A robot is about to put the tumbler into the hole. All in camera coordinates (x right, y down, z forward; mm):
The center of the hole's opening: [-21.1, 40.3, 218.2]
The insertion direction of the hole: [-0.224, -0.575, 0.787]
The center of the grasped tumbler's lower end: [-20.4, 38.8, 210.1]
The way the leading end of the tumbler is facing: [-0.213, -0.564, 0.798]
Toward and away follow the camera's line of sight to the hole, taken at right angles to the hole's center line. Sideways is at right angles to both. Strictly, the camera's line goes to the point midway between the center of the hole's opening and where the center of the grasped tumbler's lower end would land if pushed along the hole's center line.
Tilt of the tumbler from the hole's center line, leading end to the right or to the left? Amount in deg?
Right, 1°
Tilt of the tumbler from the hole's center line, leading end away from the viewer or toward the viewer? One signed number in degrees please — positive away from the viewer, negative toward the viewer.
1
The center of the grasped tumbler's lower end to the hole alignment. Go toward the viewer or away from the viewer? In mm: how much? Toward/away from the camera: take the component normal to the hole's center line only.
Away, 6.1 mm
